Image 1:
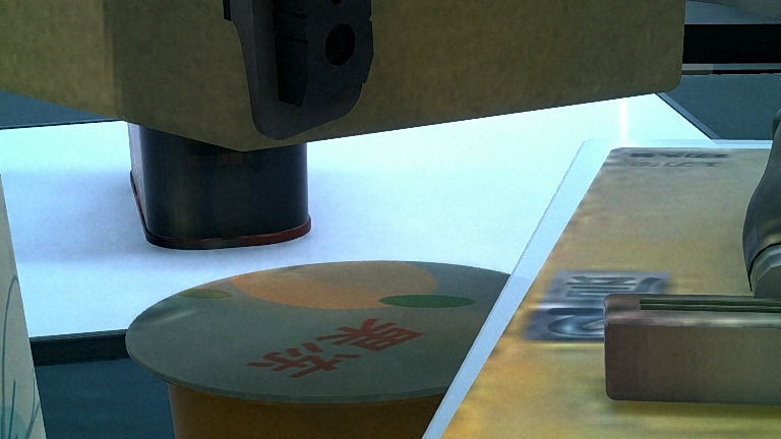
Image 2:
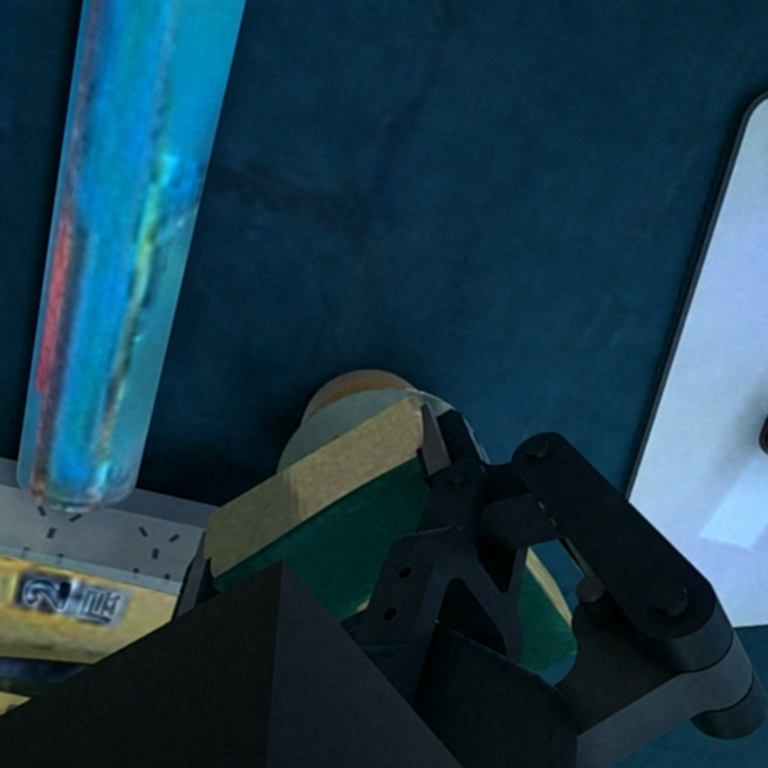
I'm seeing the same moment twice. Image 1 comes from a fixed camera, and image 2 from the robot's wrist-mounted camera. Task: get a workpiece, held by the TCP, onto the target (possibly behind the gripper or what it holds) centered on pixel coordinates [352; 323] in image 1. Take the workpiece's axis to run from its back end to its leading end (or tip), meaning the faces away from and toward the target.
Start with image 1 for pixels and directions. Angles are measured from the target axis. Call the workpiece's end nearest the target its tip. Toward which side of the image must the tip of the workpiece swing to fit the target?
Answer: Right
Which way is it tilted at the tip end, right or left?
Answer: left
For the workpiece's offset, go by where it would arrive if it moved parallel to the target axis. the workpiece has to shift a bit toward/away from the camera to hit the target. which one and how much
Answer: away, 1.1 mm
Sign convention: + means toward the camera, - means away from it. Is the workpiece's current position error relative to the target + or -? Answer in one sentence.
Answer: The error is +.
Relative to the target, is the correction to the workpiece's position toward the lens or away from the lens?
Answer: Away from the lens
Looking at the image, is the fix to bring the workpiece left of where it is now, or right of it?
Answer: The fix is to bring it right.
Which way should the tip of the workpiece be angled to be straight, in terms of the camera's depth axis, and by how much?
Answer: Away from the camera, 2.6°
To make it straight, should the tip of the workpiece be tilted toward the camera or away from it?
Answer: The tip should be tilted 2.6° away from the camera.
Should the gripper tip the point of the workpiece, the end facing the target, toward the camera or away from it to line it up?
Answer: Away from it
